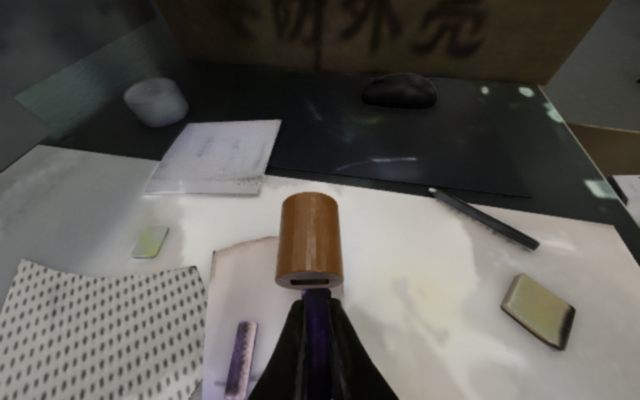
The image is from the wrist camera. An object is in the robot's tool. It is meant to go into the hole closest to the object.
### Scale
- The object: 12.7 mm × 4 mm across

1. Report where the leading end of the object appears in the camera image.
[316, 288]
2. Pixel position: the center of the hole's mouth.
[309, 282]
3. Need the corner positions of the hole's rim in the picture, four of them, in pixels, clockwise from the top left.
[289, 279], [329, 279], [328, 284], [291, 285]
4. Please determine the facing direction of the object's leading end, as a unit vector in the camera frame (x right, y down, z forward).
[-0.04, -0.94, 0.34]
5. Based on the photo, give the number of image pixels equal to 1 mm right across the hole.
2.2
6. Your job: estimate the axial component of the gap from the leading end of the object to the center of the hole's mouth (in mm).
3.6 mm
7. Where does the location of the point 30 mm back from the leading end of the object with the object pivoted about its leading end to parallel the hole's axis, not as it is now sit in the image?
[317, 376]
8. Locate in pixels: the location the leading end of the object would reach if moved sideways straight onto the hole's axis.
[309, 290]
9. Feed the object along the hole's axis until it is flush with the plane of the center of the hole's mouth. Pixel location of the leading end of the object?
[315, 279]
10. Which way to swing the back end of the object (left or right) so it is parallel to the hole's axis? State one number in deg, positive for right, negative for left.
-2
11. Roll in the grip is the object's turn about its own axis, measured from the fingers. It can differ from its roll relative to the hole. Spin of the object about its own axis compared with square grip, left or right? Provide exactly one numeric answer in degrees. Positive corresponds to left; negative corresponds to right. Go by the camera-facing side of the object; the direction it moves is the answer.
-7
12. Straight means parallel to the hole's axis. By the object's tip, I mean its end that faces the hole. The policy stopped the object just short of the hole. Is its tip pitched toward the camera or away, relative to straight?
Its tip is pitched toward the camera.
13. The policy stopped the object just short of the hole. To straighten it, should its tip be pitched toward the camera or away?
Its tip should be pitched away from the camera.
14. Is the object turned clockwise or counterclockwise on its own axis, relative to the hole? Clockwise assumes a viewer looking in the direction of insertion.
clockwise
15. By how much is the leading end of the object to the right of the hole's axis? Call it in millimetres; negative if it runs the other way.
2.8
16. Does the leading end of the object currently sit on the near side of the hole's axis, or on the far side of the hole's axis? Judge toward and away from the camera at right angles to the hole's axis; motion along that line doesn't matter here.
near side
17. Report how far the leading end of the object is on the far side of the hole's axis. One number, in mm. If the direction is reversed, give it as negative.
-3.8
